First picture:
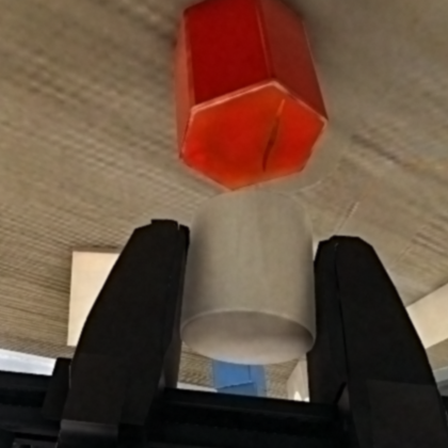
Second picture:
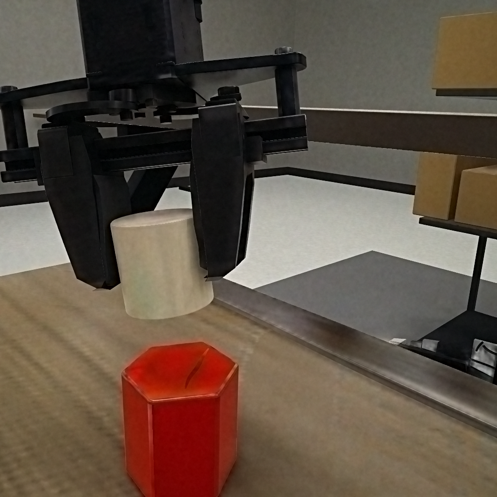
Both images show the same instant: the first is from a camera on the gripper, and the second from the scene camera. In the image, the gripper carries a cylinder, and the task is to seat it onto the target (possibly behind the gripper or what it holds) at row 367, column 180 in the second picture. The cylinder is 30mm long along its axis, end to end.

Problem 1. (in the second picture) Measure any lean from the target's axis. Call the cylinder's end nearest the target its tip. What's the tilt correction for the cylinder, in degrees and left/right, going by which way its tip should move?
7.6° left
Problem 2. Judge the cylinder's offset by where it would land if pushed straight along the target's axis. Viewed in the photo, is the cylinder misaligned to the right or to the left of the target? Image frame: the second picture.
Left
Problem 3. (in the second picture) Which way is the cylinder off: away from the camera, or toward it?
toward
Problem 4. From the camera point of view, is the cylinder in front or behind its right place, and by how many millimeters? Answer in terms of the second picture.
In front, 1 mm
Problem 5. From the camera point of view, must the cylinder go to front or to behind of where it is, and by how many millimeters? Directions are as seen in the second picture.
To behind, 1 mm
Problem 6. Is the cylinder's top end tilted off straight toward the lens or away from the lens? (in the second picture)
Away from the lens, 4.1 degrees.
